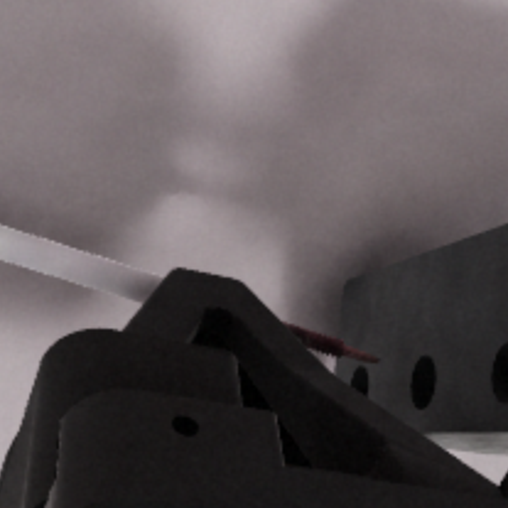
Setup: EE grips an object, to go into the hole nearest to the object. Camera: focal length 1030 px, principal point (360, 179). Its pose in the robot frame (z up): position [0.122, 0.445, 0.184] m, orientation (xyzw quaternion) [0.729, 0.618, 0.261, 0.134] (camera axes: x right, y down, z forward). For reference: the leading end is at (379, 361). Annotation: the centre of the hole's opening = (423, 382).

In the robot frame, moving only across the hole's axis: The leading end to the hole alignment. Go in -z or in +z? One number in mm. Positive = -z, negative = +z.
-6.1

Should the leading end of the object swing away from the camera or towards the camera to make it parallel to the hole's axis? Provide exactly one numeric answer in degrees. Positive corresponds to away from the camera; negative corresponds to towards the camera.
9

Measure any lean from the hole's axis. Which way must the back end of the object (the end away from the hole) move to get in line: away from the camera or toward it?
Toward it

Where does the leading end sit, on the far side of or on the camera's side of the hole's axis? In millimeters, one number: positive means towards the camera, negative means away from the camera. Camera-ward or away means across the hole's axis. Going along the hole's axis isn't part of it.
-5.7

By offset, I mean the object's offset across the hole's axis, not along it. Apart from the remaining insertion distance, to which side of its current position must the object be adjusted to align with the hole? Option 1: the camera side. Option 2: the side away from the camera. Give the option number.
1

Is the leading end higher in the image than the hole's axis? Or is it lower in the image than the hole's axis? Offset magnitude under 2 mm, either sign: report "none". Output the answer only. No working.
Higher

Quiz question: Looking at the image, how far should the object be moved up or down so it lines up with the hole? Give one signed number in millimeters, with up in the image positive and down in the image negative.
-2.7 mm

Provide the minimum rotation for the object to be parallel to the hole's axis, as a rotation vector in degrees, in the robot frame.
[-11, 6, 1]

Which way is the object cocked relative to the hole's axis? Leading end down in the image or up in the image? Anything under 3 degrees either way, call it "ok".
Down

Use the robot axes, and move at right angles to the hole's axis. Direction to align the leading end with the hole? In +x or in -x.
-x

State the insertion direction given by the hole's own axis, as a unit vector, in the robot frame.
[0.46, 0.89, 0.00]
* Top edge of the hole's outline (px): (426, 354)
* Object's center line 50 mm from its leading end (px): (132, 283)
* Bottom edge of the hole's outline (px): (419, 410)
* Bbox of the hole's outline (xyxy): [410, 354, 436, 410]
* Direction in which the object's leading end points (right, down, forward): [0.93, 0.32, 0.18]
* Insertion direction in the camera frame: [0.91, 0.20, 0.36]
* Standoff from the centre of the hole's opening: 7.1 mm
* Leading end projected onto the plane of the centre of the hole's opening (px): (412, 366)
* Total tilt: 13 degrees
